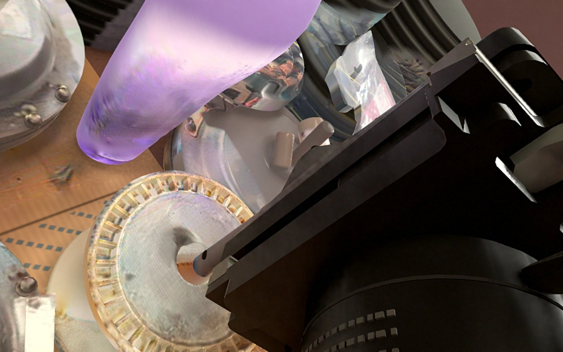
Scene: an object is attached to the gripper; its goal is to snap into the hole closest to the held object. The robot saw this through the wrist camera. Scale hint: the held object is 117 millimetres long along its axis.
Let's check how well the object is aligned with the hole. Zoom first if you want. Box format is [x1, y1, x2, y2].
[150, 210, 250, 310]
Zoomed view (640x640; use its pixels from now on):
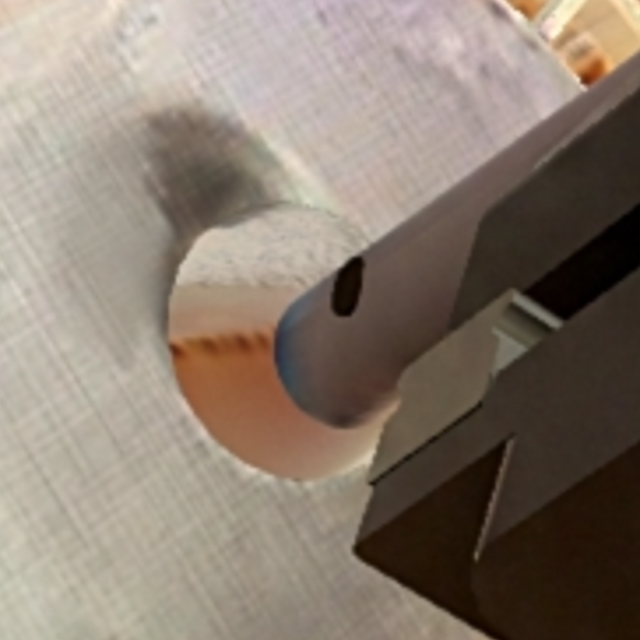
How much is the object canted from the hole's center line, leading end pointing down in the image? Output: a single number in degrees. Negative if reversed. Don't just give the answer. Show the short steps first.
Leading end at (336, 359)
10 mm back along its center line: (391, 322)
If it were straight, that would be at (392, 329)
The difference has a component of 6.9 px up in the image
At about 10.79 px/mm, that's 6.9 / 10.79 = 0.6 mm
Its tail end leans asin(0.6 / 10) = 3° that way, so its leading end points down in the image
Answer: 3
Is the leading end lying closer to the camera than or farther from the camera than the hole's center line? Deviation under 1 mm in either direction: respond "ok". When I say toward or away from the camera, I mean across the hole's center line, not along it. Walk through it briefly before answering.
Leading end at (336, 359), hole at (297, 338)
Gap along the axis ≈ 3.2 mm
Pushed straight in, it lands at (319, 369)
Its miss has a component of 5.6 px farther from the camera
Scale that way ≈ 8.95 px/mm
Offset = 5.6 / 8.95 = 0.6 mm
Answer: ok
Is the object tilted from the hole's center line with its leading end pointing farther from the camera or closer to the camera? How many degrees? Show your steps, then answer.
Leading end at (336, 359)
10 mm back along its center line: (391, 322)
If it were straight, that would be at (392, 329)
The difference has a component of 2.8 px farther from the camera
At about 8.98 px/mm, that's 2.8 / 8.98 = 0.3 mm
Its tail end leans asin(0.3 / 10) = 2° that way, so its leading end points closer to the camera
Answer: 2° closer
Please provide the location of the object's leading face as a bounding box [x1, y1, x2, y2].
[271, 290, 400, 431]
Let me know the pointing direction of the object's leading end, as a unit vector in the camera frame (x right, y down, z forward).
[-0.62, 0.48, 0.61]
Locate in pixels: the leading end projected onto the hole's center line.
(314, 328)
